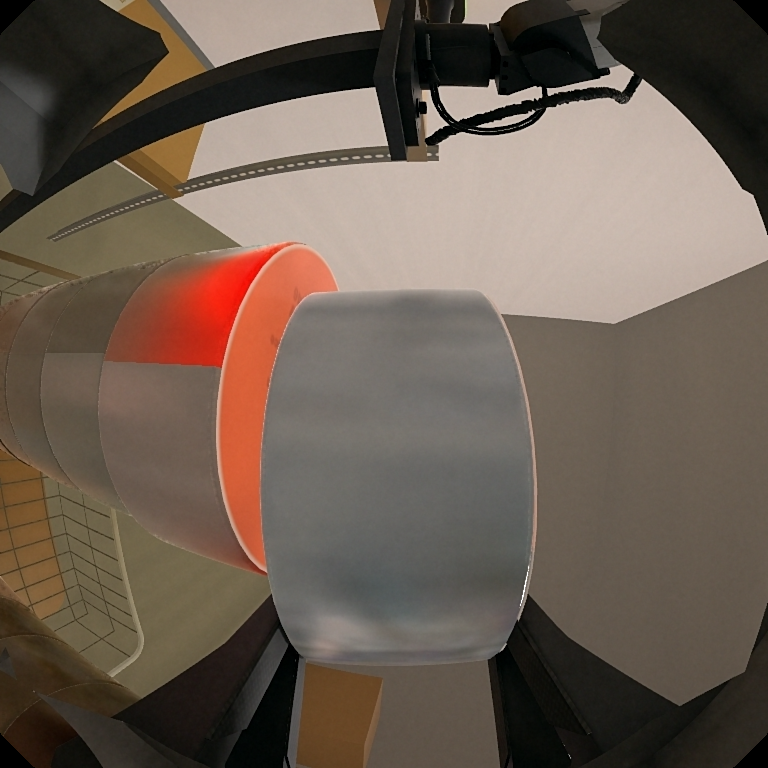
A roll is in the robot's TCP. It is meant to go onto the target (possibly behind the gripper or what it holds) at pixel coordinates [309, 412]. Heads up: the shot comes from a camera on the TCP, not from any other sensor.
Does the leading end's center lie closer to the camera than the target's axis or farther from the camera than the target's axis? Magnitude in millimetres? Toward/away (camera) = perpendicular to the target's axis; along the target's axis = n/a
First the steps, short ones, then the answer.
Leading end at (325, 477), target at (309, 412)
Gap along the axis ≈ 11.8 mm
Pushed straight on, it lands at (295, 473)
Its miss has a component of 8.5 px closer to the camera
Scale that way ≈ 0.97 px/mm
Offset = 8.5 / 0.97 = 8.8 mm
Answer: 8.8 mm closer

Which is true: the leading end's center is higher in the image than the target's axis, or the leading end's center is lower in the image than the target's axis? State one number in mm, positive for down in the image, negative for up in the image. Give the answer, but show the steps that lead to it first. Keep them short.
Leading end at (325, 477), target at (309, 412)
Gap along the axis ≈ 11.8 mm
Pushed straight on, it lands at (295, 473)
Its miss has a component of 62.1 px down in the image
Scale that way ≈ 2.62 px/mm
Offset = 62.1 / 2.62 = 23.7 mm
Answer: 23.7

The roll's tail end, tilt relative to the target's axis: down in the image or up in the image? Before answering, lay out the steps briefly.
Leading end at (325, 477)
50 mm back along its center line: (465, 474)
If it were straight, that would be at (467, 490)
The difference has a component of 14.0 px up in the image
At about 2.84 px/mm, that's 14.0 / 2.84 = 4.9 mm
Its tail end leans asin(4.9 / 50) = 6° that way, so its leading end points down in the image
Answer: Up

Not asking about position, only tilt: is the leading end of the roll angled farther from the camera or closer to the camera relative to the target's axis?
Closer
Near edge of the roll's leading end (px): (256, 496)
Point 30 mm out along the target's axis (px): (384, 418)
